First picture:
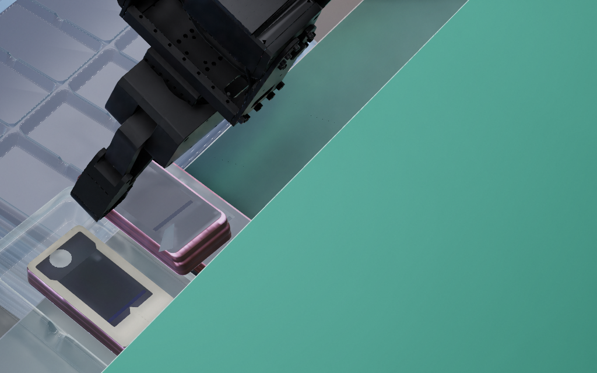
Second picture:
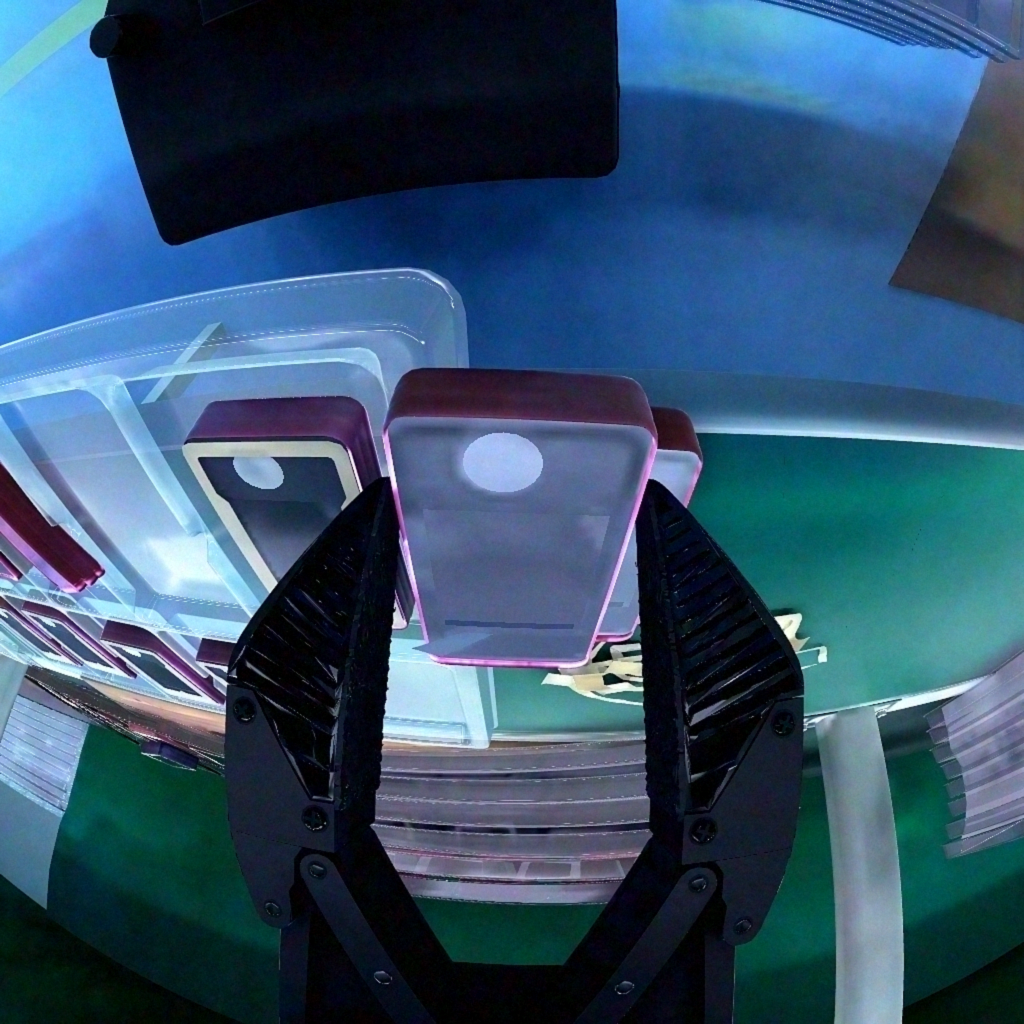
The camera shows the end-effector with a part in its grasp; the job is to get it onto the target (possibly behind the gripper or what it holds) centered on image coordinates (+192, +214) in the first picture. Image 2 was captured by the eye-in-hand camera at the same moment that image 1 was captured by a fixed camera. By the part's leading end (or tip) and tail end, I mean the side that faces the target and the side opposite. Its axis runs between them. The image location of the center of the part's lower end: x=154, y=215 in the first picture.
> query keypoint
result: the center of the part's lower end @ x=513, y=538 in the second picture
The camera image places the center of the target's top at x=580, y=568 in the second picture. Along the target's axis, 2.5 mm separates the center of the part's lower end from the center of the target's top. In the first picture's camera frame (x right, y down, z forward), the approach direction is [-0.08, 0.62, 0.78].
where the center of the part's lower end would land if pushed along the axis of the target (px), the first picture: x=154, y=217
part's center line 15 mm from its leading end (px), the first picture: x=153, y=201
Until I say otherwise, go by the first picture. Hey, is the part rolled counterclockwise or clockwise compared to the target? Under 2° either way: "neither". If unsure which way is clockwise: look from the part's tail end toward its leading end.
neither
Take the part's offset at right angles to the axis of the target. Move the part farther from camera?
Yes
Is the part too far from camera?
No
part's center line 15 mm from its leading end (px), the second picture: x=512, y=583
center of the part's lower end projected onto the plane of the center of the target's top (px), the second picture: x=514, y=531
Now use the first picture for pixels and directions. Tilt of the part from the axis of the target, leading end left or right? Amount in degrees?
right, 1°
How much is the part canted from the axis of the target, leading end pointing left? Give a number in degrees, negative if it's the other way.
-1
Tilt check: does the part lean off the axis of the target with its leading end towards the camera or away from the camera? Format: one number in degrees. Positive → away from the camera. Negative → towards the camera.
-2
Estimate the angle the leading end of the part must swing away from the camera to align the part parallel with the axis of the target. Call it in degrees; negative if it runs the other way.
+2
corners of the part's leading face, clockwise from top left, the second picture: x=394, y=365, x=649, y=375, x=581, y=634, x=436, y=629
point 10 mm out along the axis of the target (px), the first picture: x=192, y=206
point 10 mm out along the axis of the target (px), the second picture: x=581, y=597
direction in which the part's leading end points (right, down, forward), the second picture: [0.02, -0.74, 0.68]
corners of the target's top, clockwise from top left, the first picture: x=114, y=195, x=167, y=154, x=270, y=234, x=217, y=278
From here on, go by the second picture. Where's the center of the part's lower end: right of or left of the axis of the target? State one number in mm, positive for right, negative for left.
-19.1
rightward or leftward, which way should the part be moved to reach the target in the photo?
rightward
